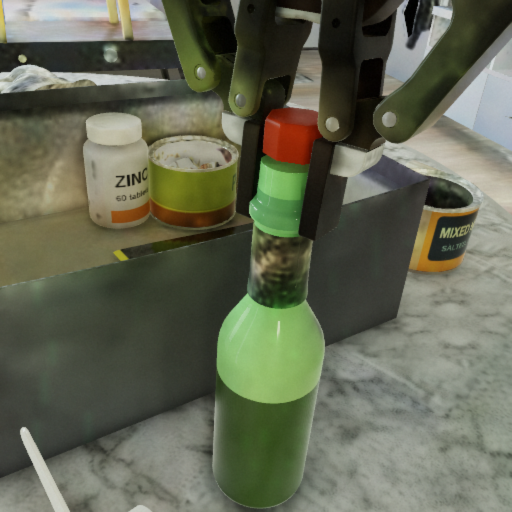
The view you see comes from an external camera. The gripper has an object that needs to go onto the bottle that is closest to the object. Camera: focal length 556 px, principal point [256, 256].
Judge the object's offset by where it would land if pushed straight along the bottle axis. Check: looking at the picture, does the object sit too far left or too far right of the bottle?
Too far right
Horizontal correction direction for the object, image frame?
left
